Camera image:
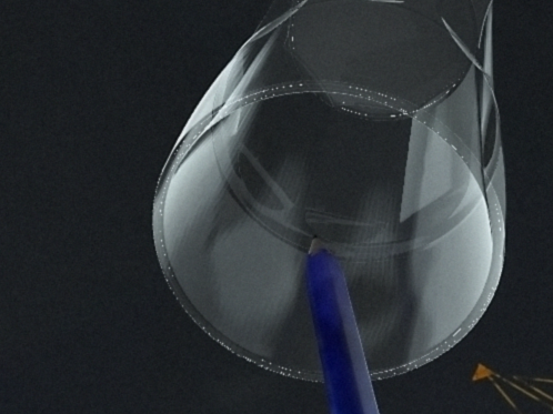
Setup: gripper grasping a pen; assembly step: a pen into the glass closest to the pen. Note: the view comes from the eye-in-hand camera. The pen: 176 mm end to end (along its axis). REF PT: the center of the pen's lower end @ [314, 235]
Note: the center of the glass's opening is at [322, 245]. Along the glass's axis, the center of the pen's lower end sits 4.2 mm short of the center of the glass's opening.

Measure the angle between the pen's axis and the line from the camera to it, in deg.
23

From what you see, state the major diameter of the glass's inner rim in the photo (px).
332

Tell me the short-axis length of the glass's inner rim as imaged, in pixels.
279

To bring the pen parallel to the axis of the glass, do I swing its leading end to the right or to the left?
Right

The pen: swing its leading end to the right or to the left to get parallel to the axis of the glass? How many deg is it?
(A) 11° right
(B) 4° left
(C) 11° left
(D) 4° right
A

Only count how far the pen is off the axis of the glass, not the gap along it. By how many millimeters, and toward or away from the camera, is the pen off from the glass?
4.6 mm toward the camera.

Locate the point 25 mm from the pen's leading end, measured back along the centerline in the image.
[325, 284]

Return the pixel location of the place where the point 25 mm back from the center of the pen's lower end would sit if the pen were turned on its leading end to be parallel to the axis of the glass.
[295, 300]

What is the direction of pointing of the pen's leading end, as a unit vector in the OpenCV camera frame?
[0.01, -0.50, 0.87]

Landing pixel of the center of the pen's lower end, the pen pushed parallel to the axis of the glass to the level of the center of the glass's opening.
[317, 225]

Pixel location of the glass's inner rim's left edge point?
[163, 201]

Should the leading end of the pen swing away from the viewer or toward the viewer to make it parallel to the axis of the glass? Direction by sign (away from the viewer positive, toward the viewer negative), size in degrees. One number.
-12

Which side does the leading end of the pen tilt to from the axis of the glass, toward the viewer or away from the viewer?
Away
